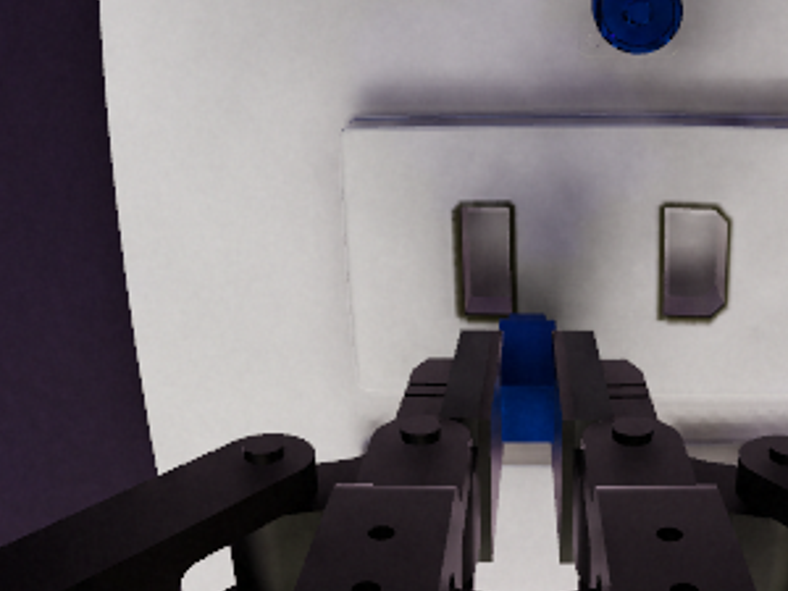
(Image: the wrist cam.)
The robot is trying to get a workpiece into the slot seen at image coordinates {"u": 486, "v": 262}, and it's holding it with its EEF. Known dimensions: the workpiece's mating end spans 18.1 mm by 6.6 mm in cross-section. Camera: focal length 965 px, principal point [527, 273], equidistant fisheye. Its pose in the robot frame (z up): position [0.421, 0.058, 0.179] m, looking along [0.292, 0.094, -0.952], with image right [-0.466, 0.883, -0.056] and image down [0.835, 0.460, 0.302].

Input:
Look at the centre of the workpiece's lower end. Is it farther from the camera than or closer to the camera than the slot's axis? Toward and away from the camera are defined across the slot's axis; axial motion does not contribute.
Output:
farther
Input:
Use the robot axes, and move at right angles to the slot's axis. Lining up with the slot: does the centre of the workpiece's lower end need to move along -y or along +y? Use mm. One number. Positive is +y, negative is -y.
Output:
-15.0
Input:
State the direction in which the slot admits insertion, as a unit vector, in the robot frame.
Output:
[0.00, 0.00, -1.00]
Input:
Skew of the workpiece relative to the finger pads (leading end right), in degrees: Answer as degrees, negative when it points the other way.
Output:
-1
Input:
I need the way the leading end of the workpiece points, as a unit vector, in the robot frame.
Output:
[0.10, -0.02, -0.99]
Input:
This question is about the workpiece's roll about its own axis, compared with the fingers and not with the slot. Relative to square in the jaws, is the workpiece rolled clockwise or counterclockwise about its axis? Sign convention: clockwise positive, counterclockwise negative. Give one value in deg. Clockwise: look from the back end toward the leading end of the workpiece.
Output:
-2
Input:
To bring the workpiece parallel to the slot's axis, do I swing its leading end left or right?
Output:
right
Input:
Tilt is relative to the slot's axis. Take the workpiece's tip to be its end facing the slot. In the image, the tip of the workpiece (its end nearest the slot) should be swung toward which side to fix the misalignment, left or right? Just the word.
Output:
right
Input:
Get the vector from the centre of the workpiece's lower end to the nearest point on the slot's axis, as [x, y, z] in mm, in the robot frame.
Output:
[-11.5, -15.0, 0.0]
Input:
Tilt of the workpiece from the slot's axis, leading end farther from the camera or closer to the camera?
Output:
farther
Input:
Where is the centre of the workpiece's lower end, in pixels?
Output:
[529, 361]
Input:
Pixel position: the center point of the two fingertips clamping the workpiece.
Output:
[527, 402]
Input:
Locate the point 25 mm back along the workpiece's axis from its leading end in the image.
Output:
[530, 411]
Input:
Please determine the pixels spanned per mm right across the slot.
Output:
5.6
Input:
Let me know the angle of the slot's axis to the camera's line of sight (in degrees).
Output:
18°
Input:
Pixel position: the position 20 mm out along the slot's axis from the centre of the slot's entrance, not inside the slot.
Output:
[473, 299]
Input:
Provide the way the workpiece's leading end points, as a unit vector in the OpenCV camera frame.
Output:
[-0.01, -0.22, 0.97]
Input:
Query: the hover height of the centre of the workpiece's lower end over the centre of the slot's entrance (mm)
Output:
3.9 mm
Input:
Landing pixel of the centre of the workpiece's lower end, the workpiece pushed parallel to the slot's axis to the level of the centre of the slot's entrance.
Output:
[530, 352]
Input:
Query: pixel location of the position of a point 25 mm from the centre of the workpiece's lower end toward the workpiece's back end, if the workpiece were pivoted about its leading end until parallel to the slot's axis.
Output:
[520, 423]
